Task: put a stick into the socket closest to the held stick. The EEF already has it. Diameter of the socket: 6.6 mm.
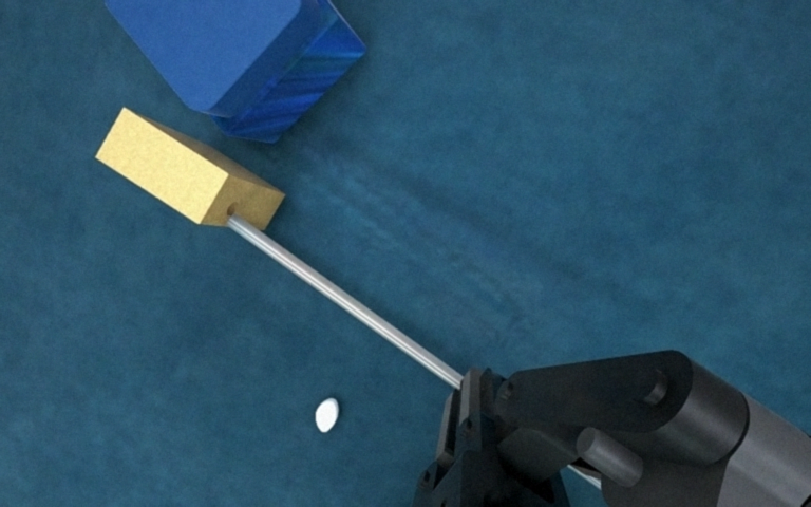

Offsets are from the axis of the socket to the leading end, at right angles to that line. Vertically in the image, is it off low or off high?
Low
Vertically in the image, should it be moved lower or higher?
Higher
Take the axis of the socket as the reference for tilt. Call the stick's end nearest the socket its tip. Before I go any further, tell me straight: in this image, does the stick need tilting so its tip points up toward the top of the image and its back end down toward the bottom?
No
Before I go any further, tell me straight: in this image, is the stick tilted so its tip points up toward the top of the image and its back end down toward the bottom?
Yes
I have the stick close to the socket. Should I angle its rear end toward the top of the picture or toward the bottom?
Top
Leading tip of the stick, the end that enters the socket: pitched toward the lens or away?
Away
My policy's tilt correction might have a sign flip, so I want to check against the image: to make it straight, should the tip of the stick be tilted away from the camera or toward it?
The tip should be tilted toward the camera.
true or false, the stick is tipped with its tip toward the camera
false
